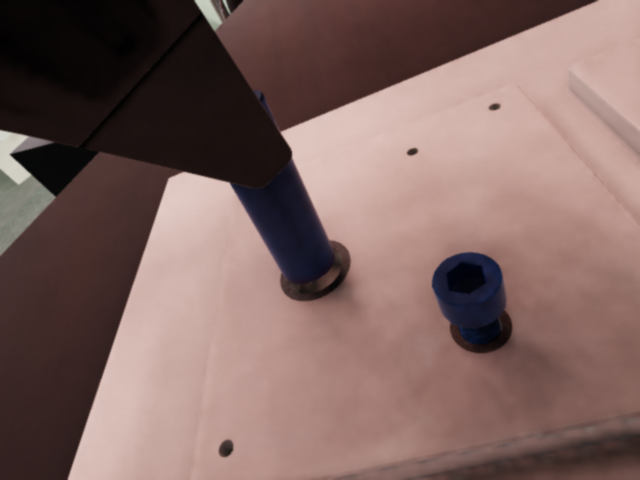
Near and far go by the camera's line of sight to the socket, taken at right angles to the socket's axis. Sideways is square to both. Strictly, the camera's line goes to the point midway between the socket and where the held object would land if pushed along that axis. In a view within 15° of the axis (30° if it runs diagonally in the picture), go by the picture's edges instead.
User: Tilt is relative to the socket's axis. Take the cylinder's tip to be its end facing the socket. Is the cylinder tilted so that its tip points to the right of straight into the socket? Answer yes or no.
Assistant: no
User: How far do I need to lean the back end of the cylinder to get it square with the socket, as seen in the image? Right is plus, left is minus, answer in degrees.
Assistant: -5°
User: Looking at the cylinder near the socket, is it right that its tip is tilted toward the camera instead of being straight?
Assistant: Yes
